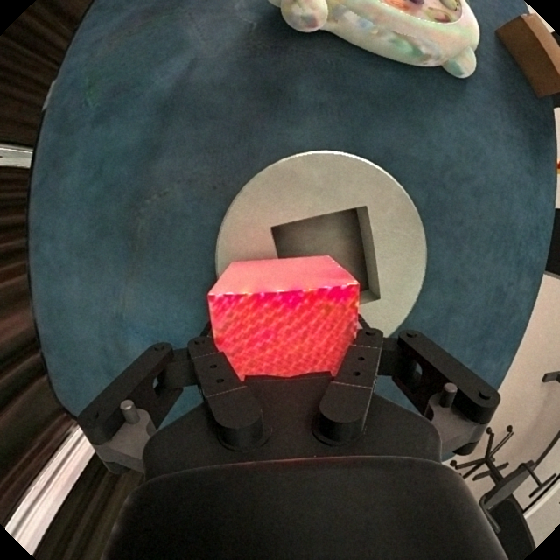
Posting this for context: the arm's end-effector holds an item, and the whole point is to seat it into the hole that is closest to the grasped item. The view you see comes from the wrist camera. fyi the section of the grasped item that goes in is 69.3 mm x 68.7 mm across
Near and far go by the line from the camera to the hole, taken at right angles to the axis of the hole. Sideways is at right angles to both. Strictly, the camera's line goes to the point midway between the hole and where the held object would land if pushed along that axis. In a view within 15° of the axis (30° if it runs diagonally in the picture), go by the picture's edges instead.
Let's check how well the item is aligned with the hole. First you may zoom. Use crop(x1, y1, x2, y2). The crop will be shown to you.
crop(80, 160, 410, 490)
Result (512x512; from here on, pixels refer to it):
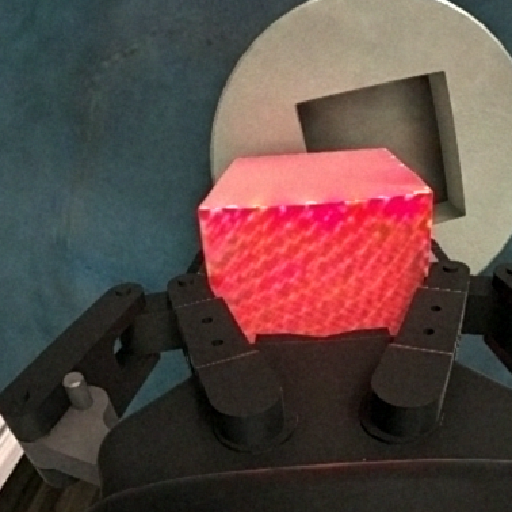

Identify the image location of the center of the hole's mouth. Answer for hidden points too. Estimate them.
(386, 163)

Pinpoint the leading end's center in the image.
(314, 225)

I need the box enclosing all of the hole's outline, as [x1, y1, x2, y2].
[291, 70, 467, 251]

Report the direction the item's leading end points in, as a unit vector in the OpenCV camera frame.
[-0.01, -0.26, 0.97]

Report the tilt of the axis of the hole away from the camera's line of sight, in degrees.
16.2

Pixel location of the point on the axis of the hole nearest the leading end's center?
(387, 163)

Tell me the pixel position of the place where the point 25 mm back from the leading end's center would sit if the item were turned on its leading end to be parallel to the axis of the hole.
(315, 247)

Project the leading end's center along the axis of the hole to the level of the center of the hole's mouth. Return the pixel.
(314, 224)

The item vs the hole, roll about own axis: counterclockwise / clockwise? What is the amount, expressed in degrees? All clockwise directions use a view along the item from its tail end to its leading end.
10.0 degrees clockwise

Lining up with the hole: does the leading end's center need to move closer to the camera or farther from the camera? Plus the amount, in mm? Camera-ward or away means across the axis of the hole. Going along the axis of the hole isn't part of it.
14.2 mm closer

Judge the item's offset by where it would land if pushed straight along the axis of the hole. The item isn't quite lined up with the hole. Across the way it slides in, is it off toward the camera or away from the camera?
away
